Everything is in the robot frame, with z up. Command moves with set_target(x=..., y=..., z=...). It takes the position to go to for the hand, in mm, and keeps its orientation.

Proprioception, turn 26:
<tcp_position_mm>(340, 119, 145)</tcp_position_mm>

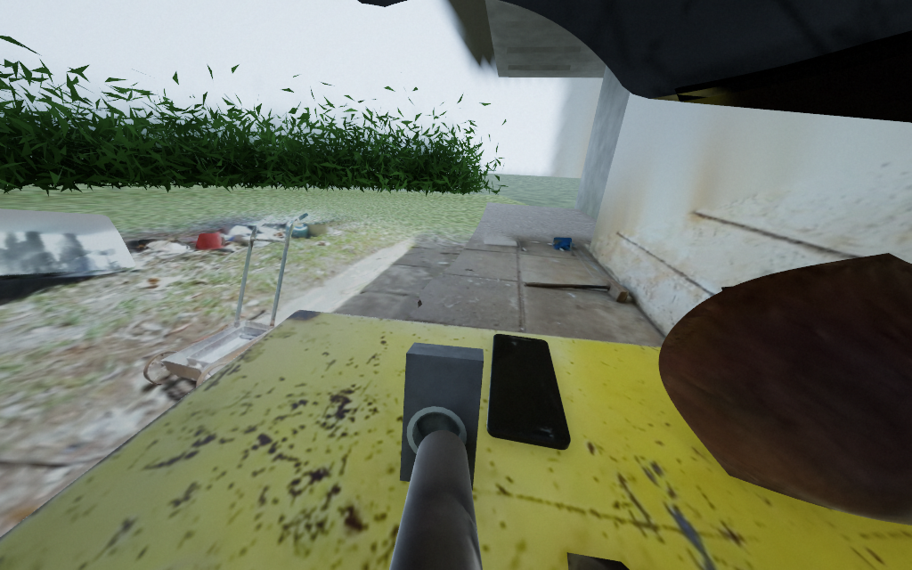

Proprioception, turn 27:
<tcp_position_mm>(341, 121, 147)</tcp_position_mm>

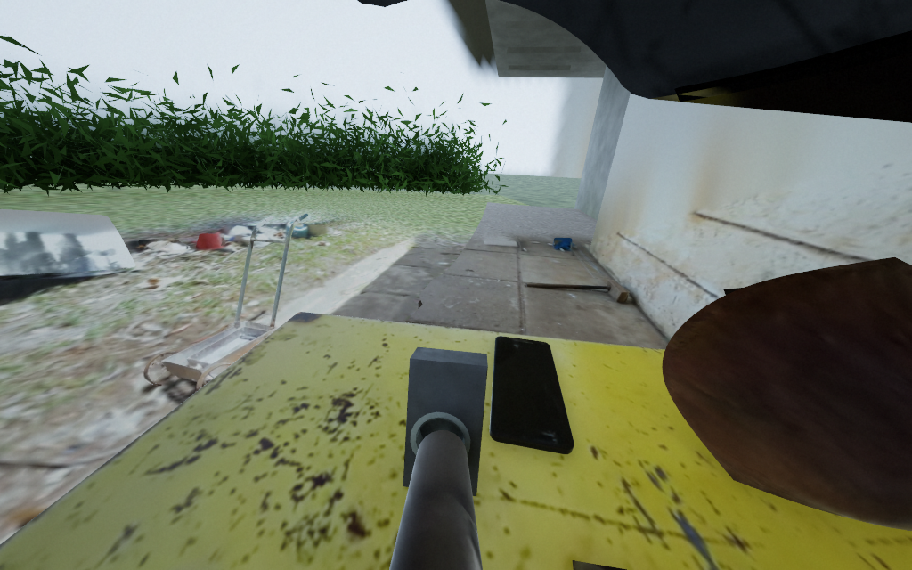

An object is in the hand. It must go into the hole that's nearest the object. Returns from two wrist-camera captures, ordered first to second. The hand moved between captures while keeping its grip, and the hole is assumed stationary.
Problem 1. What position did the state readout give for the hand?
(341, 121, 147)
